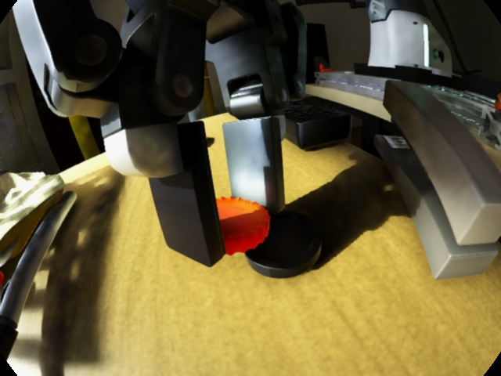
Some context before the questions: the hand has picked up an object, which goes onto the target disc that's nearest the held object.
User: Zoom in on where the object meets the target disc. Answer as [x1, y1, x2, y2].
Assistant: [40, 66, 350, 376]
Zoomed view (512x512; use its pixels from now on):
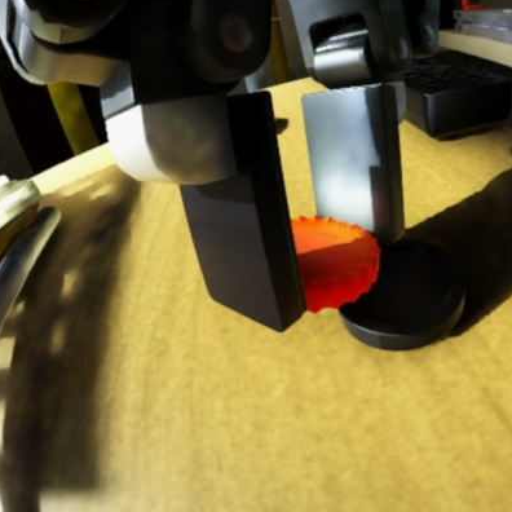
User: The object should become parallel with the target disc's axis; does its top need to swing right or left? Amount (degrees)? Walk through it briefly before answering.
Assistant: Lower end at (307, 269)
10 mm back along its center line: (304, 230)
If it were straight, that would be at (296, 235)
The difference has a component of 8.3 px right
At about 4.71 px/mm, that's 8.3 / 4.71 = 1.8 mm
Its top leans asin(1.8 / 10) = 10° that way, so its lower end points left
Answer: 10 degrees left
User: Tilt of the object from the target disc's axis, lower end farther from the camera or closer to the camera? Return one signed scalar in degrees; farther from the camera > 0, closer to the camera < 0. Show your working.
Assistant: If it were straight, the object would be seen about 49° from end-on
It's seen about 57° from end-on
Its top leans 57 - 49 = 8° farther from the camera, so its lower end points closer to the camera
Answer: -8
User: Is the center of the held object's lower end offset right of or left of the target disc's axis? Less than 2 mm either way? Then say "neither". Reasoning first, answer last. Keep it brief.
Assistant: Lower end at (307, 269), target disc at (398, 280)
Gap along the axis ≈ 8.5 mm
Pushed straight on, it lands at (315, 294)
Its miss has a component of 84.6 px left
Scale that way ≈ 4.19 px/mm
Offset = 84.6 / 4.19 = 20.2 mm
Answer: Left
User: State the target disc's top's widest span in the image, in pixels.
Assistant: 133
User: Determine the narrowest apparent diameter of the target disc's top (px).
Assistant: 95
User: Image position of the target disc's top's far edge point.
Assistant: (384, 240)
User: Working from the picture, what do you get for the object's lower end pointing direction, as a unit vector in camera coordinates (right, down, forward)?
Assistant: [0.01, 0.93, 0.38]
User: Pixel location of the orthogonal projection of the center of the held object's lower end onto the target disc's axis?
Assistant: (396, 254)
